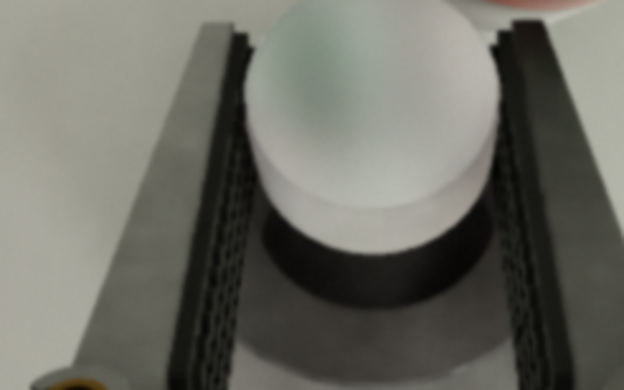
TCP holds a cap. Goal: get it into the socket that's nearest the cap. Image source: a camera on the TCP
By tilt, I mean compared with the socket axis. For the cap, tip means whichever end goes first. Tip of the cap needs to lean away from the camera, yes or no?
No
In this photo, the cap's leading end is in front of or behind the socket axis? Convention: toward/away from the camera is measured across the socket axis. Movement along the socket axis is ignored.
In front
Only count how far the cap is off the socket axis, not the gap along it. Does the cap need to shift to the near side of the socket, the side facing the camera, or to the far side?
far
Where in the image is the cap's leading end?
(373, 145)
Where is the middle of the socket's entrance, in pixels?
(376, 201)
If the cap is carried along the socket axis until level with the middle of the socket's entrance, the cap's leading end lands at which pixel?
(376, 212)
